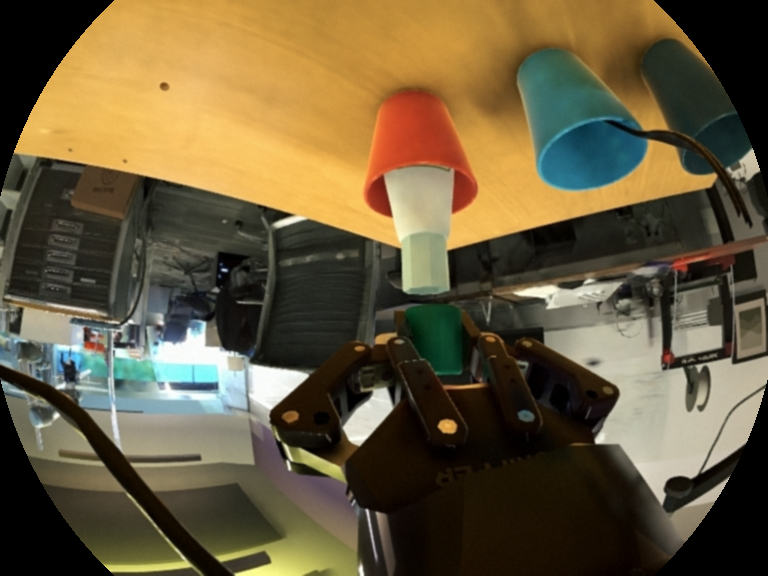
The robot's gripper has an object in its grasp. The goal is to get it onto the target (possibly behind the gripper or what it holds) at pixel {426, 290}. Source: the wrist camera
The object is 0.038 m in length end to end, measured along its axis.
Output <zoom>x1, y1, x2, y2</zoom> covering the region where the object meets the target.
<zoom>360, 260, 500, 400</zoom>
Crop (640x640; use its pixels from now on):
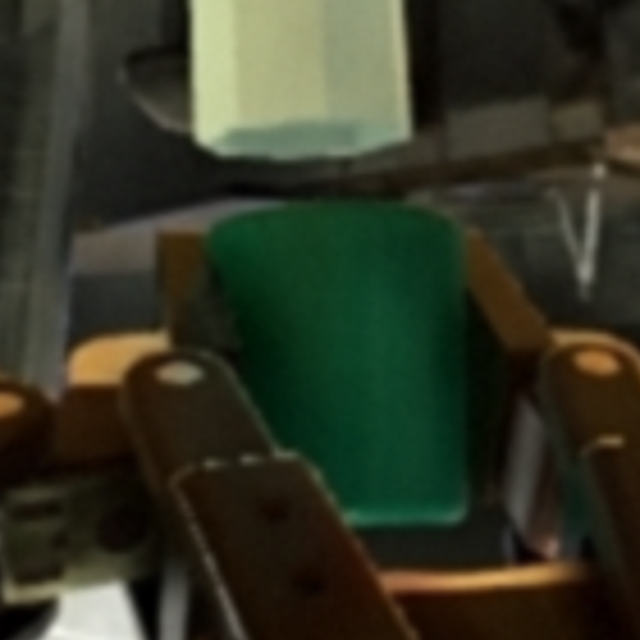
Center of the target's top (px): (304, 140)
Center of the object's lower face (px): (335, 229)
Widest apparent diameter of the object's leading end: 262 px
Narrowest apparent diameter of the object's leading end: 62 px
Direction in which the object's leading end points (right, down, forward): [0.03, -0.95, 0.31]
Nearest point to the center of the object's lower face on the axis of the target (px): (308, 230)
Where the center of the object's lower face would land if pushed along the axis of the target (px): (330, 138)
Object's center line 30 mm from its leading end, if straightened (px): (342, 458)

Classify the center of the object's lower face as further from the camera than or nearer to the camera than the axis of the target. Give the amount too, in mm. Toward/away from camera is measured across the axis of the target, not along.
Hard to tell from this view: probably between 13 mm nearer and 2 mm further. A closer look or another angle would help.

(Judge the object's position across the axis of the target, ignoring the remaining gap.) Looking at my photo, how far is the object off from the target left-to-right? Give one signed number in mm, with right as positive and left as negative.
+3 mm

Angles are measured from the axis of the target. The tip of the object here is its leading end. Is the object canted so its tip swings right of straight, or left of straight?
Right

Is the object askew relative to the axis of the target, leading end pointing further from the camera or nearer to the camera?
Further

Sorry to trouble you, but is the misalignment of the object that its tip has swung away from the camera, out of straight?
Yes
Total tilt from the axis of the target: 8°
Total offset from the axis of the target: 4 mm
